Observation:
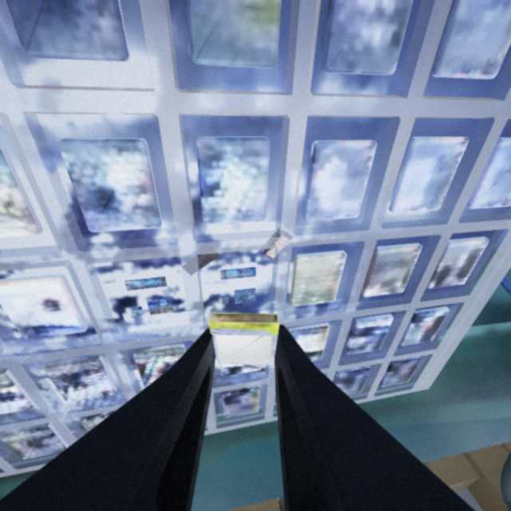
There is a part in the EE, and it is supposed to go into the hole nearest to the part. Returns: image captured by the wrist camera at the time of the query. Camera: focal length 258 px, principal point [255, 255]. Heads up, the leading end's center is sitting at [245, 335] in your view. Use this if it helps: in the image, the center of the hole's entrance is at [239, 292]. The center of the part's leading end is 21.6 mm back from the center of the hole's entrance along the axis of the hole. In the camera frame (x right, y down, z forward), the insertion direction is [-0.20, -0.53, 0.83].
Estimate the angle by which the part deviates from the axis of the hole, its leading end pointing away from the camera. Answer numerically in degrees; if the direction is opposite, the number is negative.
-8.0
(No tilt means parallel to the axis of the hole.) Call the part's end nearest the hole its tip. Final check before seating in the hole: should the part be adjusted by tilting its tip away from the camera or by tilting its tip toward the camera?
It should be adjusted by tilting its tip 8.0° away from the camera.
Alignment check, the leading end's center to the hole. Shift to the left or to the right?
right
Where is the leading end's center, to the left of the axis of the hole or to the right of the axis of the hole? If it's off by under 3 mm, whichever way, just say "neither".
neither
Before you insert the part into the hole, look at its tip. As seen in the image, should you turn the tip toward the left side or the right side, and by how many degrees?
The left side, 13.5 degrees
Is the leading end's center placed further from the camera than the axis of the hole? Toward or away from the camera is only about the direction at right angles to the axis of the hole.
yes
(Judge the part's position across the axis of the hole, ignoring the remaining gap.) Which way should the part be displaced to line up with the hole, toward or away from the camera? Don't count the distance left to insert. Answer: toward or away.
toward
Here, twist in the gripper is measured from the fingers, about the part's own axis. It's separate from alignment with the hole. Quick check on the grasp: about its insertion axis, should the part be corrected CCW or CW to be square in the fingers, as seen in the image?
CW
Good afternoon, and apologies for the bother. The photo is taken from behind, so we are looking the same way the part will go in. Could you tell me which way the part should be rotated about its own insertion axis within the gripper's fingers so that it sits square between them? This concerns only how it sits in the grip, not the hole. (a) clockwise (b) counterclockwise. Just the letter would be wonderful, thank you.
a
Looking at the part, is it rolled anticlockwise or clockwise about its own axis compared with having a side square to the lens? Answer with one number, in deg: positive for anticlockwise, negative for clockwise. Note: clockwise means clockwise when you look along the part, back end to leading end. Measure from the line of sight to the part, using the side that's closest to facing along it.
3.8
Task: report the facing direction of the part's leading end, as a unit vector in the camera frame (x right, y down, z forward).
[0.02, -0.67, 0.74]
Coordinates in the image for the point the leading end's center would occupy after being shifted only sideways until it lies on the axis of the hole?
[246, 326]
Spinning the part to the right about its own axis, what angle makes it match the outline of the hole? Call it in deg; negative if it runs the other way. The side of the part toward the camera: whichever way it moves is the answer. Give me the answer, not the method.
2.8
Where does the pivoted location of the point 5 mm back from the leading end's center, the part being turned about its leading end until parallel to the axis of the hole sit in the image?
[247, 344]
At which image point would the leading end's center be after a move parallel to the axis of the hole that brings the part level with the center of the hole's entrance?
[238, 300]
